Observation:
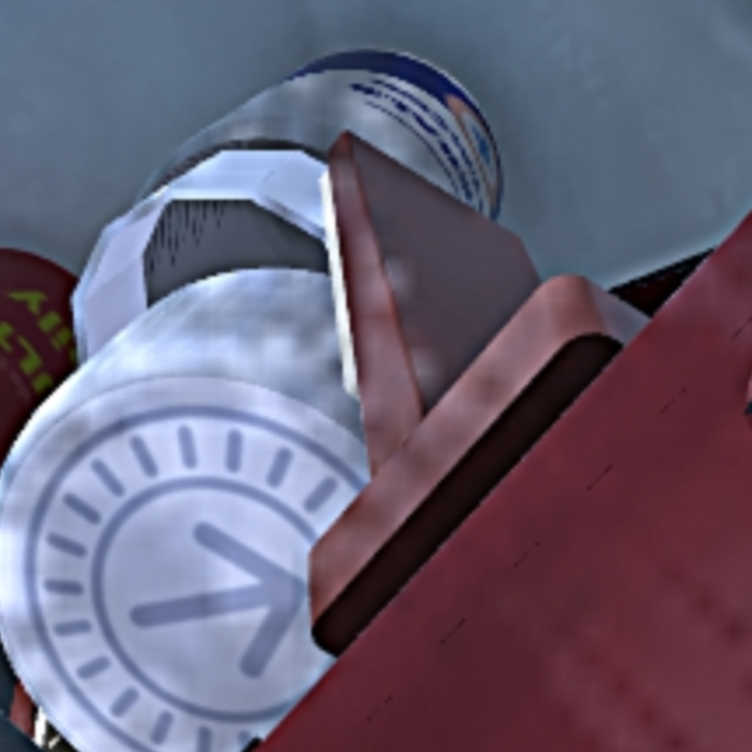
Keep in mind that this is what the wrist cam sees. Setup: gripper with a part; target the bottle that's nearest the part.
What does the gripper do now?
Shift the part 17.5 mm left and 2.6 mm toward the top of the picture. Then guide it straight on.
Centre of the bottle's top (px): [224, 343]
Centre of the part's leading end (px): [293, 487]
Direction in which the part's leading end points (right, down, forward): [0.24, -0.25, 0.94]
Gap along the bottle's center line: 30.7 mm
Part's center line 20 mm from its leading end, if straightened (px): [231, 586]
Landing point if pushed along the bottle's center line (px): [362, 375]
